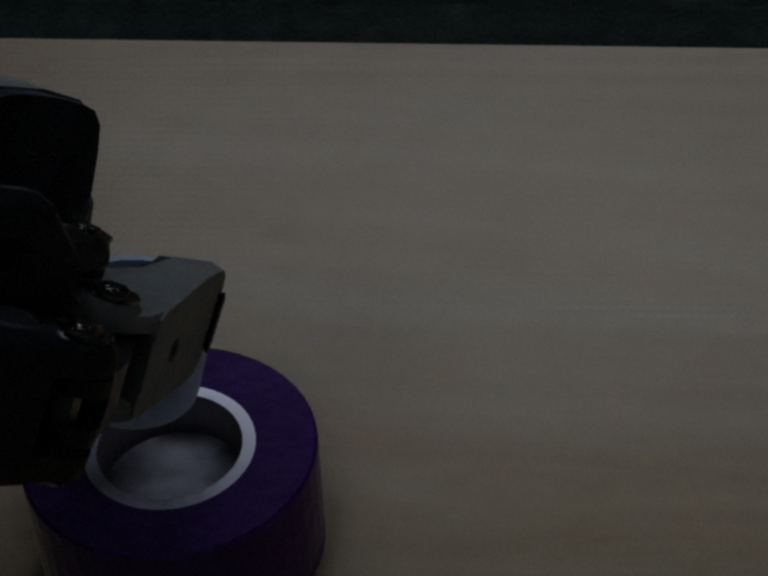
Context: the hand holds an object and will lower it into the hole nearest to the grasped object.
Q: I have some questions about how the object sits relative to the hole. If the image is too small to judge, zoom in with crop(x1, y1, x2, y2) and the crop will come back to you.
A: crop(0, 236, 340, 576)
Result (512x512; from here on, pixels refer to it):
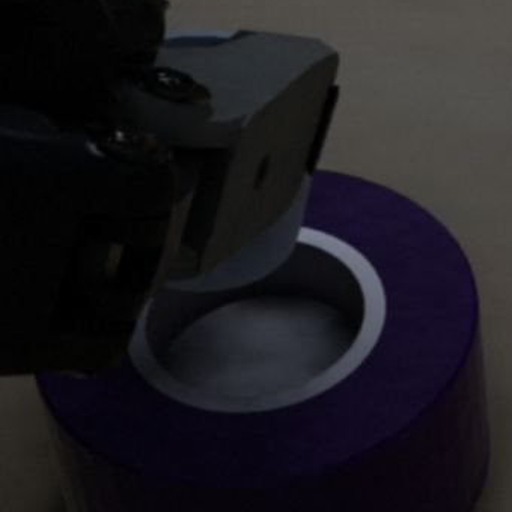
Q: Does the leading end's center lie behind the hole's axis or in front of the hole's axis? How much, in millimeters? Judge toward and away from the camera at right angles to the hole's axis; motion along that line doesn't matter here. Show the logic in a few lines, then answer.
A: Leading end at (198, 239), hole at (255, 314)
Gap along the axis ≈ 11.3 mm
Pushed straight in, it lands at (210, 302)
Its miss has a component of 20.5 px away from the viewer
Scale that way ≈ 5.42 px/mm
Offset = 20.5 / 5.42 = 3.8 mm
=> 3.8 mm behind
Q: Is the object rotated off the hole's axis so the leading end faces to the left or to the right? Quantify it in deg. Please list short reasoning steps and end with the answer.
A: Leading end at (198, 239)
10 mm back along its center line: (201, 173)
If it were straight, that would be at (188, 182)
The difference has a component of 14.0 px to the right
At about 8.06 px/mm, that's 14.0 / 8.06 = 1.7 mm
Its top leans asin(1.7 / 10) = 10° that way, so its leading end points to the left
=> 10° left
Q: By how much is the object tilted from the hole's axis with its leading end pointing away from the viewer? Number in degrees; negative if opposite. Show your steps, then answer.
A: If it were straight, the object would be seen about 47° from end-on
It's seen about 56° from end-on
Its top leans 56 - 47 = 9° away from the viewer, so its leading end points toward the viewer
=> -9
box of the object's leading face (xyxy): [100, 187, 296, 295]
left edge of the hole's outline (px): (145, 335)
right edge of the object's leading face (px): (296, 236)
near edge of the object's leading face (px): (210, 295)
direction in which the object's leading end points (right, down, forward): [-0.10, 0.86, 0.50]
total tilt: 13°
